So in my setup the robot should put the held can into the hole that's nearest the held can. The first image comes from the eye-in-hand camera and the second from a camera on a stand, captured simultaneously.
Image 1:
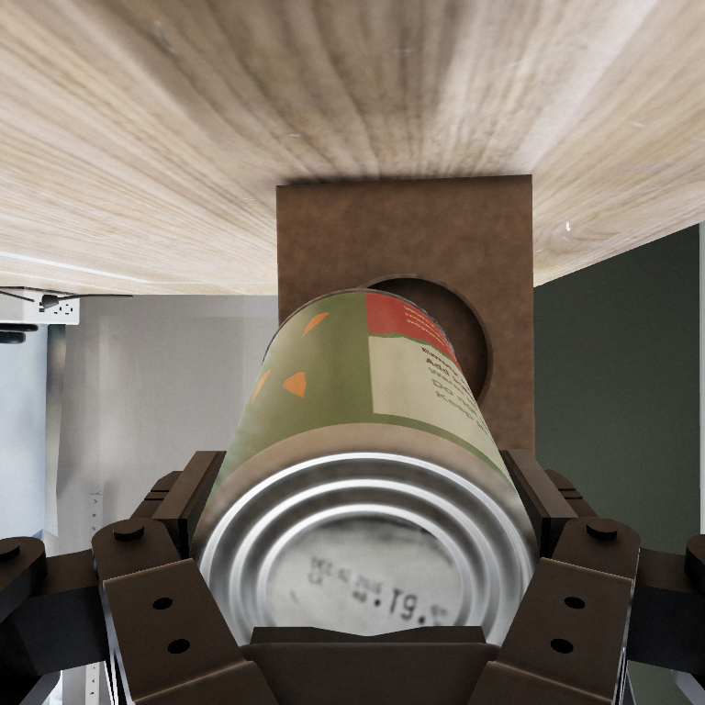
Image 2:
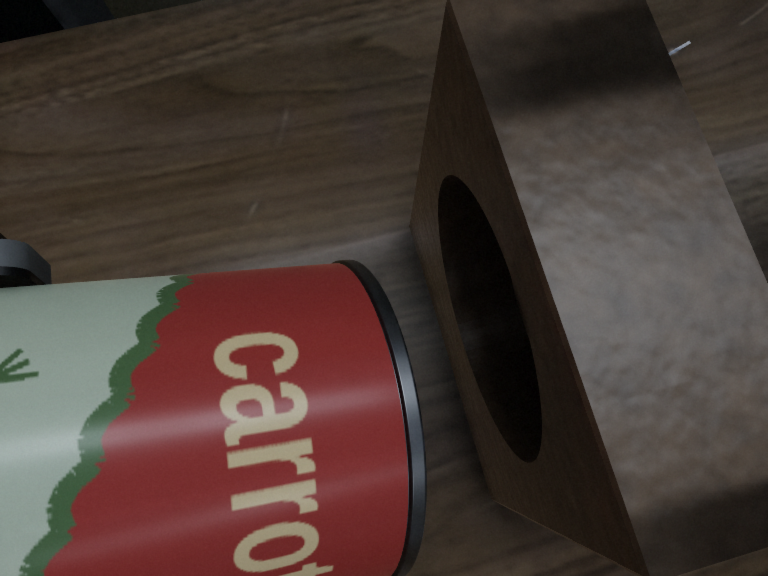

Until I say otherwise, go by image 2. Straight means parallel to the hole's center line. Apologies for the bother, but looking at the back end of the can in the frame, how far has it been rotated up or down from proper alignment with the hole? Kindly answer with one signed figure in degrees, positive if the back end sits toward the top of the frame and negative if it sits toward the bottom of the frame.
+6.9°

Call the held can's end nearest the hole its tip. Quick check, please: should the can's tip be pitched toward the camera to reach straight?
Yes

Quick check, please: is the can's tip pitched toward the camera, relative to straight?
No

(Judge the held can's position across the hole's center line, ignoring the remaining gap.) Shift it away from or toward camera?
Away

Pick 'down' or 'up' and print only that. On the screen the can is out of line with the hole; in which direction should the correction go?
up
